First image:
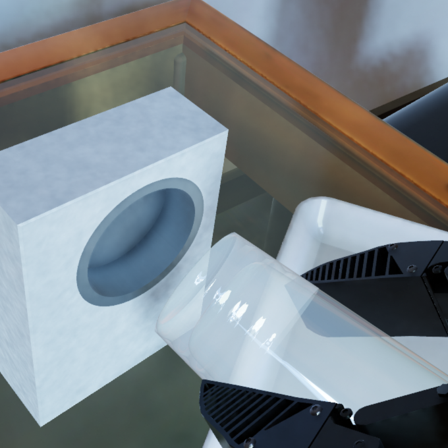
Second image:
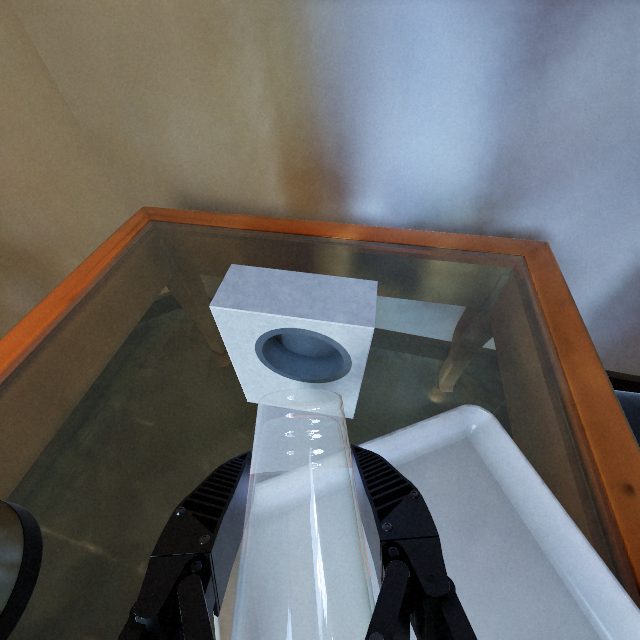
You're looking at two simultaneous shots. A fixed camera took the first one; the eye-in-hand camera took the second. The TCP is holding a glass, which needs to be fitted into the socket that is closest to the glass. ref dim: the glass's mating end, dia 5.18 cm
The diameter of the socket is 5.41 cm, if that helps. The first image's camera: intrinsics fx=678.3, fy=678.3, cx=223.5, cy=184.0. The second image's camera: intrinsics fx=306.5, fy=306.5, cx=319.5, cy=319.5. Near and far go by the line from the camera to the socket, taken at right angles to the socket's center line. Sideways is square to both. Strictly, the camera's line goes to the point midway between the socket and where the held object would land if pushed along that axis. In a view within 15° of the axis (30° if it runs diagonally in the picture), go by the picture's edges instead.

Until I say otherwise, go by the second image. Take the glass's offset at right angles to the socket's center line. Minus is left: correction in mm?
-4.2 mm
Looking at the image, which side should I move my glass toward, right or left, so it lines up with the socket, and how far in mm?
Left, 4.2 mm
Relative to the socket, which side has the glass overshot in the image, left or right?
Right
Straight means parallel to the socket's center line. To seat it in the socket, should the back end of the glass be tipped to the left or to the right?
left
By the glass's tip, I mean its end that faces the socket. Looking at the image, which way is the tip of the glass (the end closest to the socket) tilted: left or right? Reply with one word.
left
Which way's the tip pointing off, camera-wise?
Toward the camera.
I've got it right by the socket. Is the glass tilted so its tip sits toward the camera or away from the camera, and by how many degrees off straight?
Tip toward the camera, 10°
